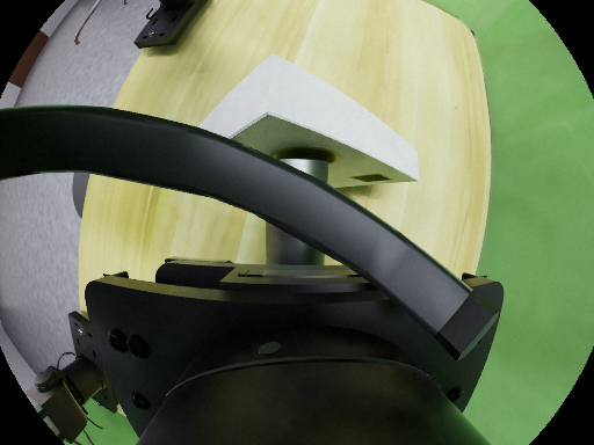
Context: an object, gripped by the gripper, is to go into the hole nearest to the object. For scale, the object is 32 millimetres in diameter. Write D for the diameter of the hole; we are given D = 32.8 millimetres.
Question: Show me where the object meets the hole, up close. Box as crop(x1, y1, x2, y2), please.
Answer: crop(170, 90, 350, 270)
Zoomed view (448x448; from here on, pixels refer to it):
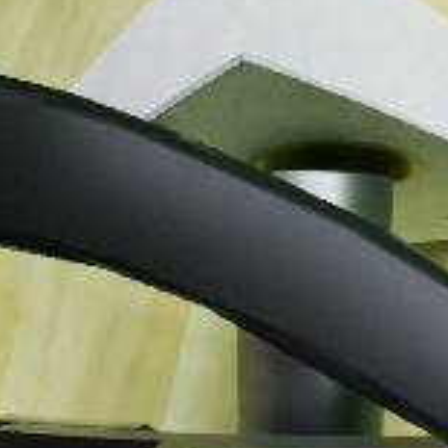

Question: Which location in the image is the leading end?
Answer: (316, 178)

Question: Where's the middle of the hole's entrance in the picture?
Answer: (336, 168)

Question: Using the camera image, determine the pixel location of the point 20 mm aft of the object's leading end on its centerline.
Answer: (313, 275)

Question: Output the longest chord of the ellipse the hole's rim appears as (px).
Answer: 154

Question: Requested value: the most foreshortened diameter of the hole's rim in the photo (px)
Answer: 42

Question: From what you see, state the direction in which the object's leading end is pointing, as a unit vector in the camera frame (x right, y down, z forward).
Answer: [0.03, -0.99, -0.15]

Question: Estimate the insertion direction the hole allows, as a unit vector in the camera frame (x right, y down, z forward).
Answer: [0.02, -1.00, -0.02]

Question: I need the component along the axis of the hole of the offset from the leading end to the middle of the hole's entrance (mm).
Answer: 3.2

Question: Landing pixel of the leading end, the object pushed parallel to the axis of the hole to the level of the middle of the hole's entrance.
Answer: (316, 164)

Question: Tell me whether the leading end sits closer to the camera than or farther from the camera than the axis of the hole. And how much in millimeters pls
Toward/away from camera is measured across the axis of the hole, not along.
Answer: Unclear from this view: probably between 9.0 mm closer and 1.0 mm farther. A closer look or another angle would help.

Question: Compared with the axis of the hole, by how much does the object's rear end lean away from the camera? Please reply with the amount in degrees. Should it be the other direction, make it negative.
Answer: 8

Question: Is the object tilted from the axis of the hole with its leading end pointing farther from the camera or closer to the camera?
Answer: Closer
